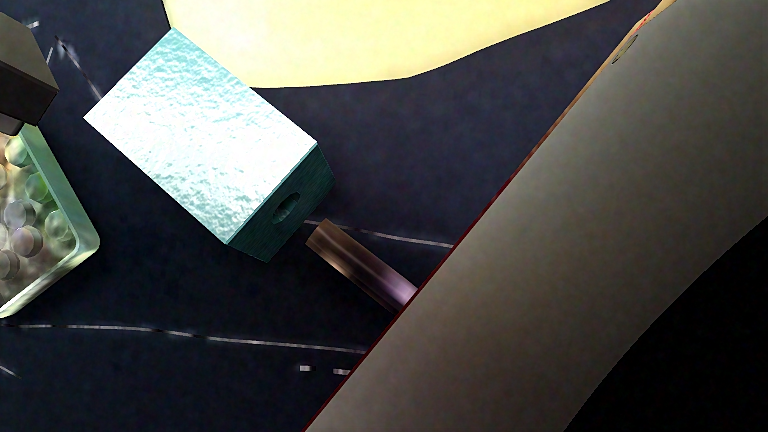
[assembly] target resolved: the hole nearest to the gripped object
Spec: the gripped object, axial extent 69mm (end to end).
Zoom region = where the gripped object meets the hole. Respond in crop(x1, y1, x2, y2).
crop(190, 100, 420, 330)
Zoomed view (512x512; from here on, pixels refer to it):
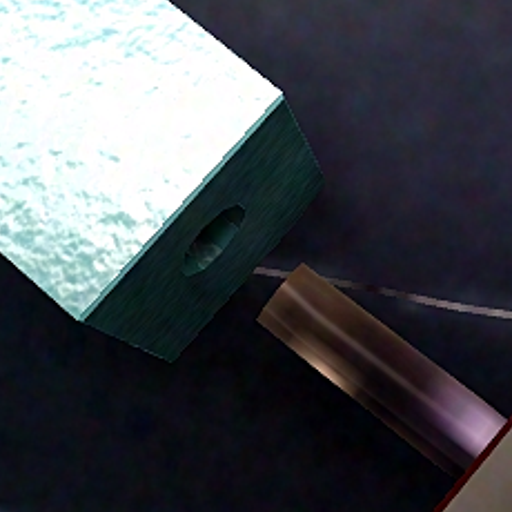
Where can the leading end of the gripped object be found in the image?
(280, 292)
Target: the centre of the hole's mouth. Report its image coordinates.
(213, 240)
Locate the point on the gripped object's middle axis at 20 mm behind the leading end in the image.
(393, 380)
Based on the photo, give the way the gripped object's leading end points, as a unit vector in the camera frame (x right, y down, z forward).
[-0.79, -0.62, 0.01]
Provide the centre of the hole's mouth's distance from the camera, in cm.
16.6 cm
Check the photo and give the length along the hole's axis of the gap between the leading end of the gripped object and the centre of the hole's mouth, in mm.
13.9
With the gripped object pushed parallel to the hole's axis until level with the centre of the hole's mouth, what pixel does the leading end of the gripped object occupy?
(207, 231)
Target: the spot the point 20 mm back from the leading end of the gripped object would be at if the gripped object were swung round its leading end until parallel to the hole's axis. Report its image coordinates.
(388, 384)
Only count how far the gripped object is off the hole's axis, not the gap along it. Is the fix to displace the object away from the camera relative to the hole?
Yes
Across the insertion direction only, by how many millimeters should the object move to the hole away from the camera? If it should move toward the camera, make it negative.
+4.6 mm
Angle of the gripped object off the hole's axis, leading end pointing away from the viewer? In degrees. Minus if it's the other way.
-9
